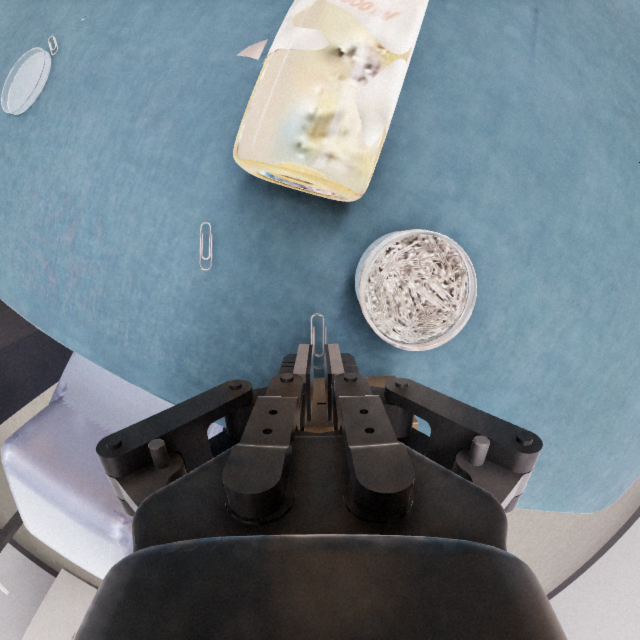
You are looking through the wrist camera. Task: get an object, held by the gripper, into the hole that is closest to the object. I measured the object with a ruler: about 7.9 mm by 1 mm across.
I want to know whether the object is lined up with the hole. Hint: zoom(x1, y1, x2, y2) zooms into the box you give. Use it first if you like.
zoom(240, 290, 390, 440)
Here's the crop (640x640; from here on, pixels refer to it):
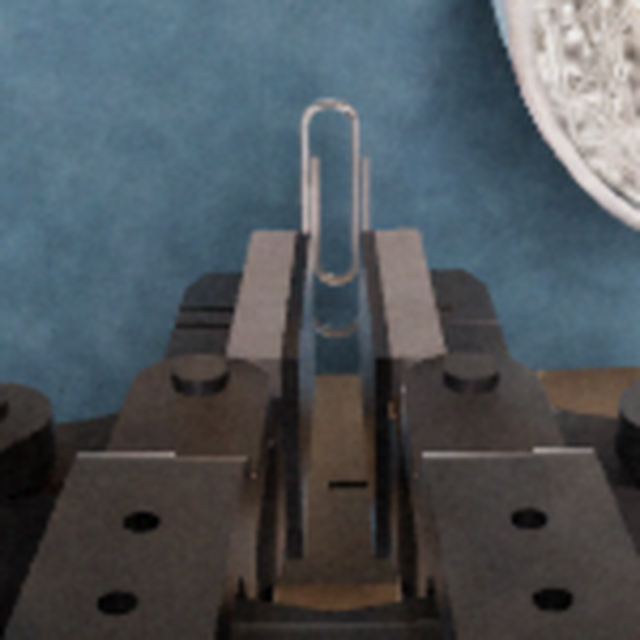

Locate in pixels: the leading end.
(336, 336)

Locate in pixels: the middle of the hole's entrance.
(359, 484)

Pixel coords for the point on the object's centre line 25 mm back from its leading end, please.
(334, 129)

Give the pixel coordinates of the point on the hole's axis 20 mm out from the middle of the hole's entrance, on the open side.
(358, 340)

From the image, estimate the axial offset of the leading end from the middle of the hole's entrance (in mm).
20.4 mm

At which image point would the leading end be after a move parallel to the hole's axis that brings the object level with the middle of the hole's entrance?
(339, 482)

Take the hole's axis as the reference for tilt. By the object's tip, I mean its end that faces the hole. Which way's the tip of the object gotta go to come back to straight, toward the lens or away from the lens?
Away

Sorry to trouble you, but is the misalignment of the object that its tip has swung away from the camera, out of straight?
No

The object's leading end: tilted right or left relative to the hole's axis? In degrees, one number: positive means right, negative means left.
0

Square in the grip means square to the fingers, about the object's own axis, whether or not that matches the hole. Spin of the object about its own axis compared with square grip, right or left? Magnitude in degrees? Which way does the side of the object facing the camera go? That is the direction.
Can't tell exactly from this view: somewhere between 14 degrees left and 16 degrees right. A closer look or another angle would help.

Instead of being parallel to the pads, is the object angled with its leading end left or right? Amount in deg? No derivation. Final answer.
0 degrees

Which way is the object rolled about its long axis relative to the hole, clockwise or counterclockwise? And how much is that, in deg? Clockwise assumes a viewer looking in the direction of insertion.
Can't tell exactly from this view: probably between 15 degrees clockwise and 15 degrees counterclockwise. A closer look or another angle would help.

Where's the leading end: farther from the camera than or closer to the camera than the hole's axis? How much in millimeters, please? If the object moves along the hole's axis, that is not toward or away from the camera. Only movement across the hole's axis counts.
farther, 0.5 mm

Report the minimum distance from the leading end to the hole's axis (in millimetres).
2.6 mm
